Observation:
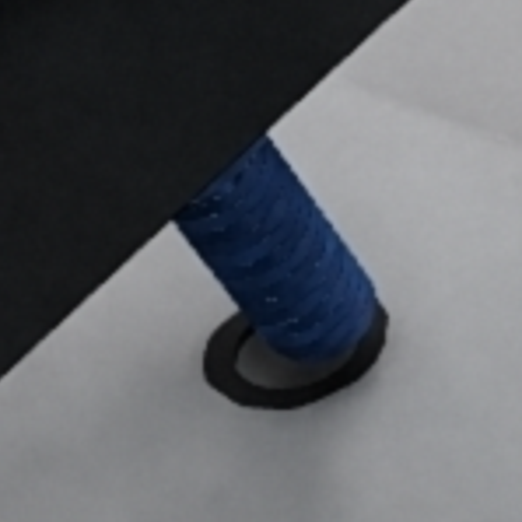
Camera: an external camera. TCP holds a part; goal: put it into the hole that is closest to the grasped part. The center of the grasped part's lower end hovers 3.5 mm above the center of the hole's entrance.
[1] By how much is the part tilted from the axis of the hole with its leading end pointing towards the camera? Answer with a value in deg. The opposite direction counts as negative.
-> -8

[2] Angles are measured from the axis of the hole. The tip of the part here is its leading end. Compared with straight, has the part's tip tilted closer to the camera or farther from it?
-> Farther from the camera.

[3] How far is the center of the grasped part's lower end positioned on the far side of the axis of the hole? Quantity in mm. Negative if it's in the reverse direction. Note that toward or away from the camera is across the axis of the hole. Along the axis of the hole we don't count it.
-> -2.2

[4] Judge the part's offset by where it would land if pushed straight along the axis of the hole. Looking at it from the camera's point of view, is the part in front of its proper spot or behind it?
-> front

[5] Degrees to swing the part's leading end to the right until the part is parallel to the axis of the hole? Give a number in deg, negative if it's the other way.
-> -14

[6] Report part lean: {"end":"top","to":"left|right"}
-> {"end":"top","to":"left"}

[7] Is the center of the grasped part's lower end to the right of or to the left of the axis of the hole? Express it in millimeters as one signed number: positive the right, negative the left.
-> 2.2

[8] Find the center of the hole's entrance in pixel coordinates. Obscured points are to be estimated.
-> (295, 344)

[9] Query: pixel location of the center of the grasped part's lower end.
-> (321, 315)

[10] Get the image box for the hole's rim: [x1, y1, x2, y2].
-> [233, 301, 359, 388]

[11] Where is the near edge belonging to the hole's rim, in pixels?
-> (307, 384)

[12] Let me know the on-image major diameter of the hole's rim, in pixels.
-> 130 px

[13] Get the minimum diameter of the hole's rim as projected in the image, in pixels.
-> 82 px

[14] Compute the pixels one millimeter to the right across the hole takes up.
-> 14.7

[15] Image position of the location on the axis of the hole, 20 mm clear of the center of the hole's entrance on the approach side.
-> (224, 112)

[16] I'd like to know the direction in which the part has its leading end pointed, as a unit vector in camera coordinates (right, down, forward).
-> [0.44, 0.55, 0.71]

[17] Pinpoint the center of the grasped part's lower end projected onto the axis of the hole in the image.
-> (284, 305)

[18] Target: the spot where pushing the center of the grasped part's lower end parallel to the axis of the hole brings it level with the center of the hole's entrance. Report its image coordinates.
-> (333, 354)
